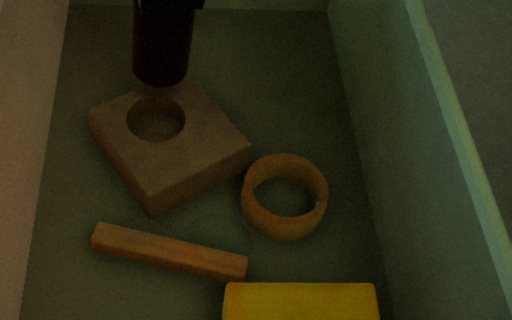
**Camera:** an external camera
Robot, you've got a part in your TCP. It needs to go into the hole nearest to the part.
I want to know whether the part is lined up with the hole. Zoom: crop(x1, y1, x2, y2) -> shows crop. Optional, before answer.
crop(50, 0, 260, 210)
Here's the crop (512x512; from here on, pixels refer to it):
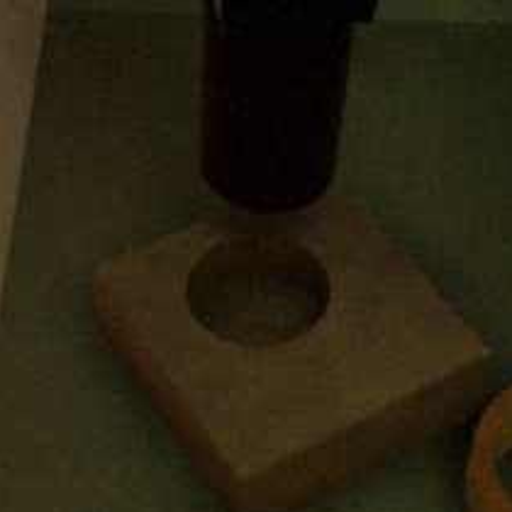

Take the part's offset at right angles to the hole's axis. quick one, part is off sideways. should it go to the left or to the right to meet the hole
to the left

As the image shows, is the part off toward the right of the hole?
Yes

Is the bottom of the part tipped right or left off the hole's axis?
Left

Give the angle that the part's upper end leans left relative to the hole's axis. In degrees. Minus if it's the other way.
-4

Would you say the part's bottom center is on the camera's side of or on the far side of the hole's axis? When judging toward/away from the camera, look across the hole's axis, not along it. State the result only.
Far side

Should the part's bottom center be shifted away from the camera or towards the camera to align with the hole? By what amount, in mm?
Towards, 16.5 mm
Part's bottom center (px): [267, 162]
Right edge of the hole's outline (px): [330, 287]
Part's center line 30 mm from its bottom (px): [275, 45]
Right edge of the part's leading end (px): [336, 165]
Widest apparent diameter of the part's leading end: 141 px
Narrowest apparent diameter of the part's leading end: 100 px
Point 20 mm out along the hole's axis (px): [255, 220]

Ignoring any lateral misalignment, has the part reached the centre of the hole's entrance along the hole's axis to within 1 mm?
No
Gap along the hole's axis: 18.7 mm
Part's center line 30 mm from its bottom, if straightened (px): [263, 43]
